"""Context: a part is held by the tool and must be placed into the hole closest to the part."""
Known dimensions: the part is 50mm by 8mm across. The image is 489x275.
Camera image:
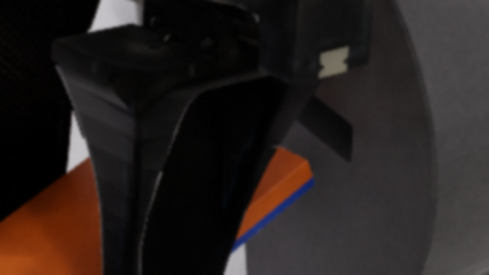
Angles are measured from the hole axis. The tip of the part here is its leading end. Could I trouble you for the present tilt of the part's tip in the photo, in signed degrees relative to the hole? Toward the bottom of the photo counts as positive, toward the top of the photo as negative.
-18°

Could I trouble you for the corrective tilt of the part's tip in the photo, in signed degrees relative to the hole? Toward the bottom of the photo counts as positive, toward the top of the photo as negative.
+18°

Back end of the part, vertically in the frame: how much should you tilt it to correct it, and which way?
18°, up

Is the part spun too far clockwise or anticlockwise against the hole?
anticlockwise

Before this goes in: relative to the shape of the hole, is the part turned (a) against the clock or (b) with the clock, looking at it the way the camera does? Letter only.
a

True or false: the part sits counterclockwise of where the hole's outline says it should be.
True.

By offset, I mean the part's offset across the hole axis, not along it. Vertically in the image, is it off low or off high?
Low

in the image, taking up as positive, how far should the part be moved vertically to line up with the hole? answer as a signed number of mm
+6.2 mm

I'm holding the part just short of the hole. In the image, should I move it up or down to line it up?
up

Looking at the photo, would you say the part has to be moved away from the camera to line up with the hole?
No
